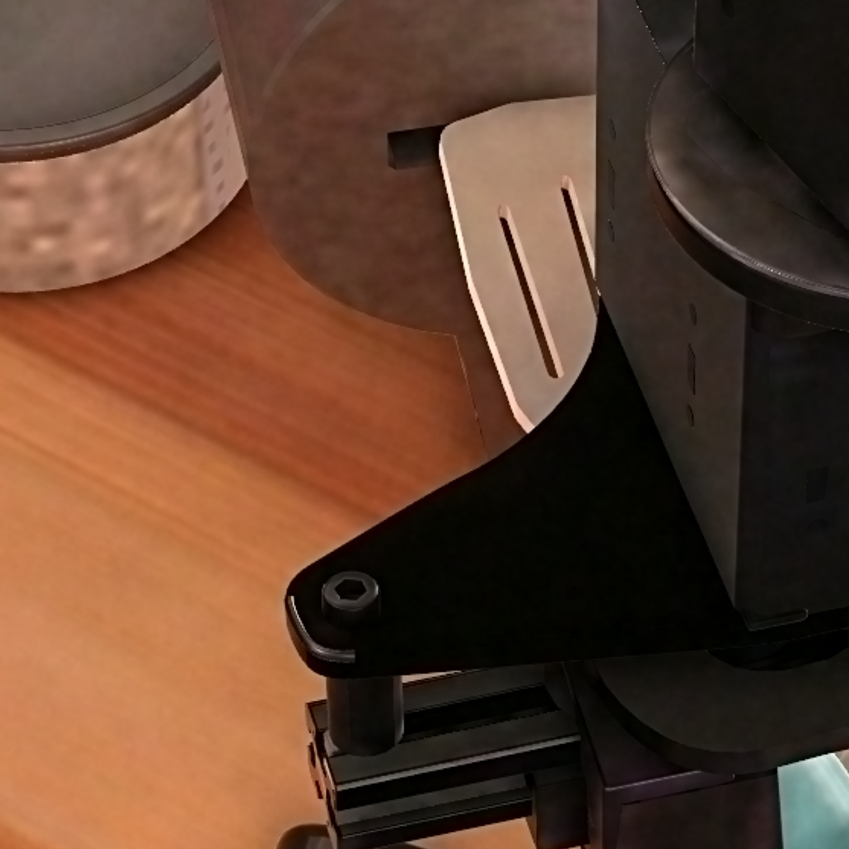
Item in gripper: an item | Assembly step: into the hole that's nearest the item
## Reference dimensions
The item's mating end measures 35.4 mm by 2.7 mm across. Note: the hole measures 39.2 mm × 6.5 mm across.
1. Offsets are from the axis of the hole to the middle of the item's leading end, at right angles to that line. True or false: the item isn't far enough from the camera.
True

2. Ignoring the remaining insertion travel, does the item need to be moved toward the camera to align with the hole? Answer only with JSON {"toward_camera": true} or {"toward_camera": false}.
{"toward_camera": false}

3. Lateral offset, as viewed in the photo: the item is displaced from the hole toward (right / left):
Right

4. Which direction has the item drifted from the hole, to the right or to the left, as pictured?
It has drifted to the right.

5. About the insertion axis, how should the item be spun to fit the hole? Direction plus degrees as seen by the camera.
CCW 5°

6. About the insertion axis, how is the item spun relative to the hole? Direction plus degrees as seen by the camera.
CW 5°

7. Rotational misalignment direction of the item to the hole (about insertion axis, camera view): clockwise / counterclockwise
clockwise

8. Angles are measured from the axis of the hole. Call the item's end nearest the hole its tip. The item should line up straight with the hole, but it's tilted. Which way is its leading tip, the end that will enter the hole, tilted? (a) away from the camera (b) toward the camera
b

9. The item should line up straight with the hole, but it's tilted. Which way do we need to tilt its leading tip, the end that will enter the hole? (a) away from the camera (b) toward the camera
a
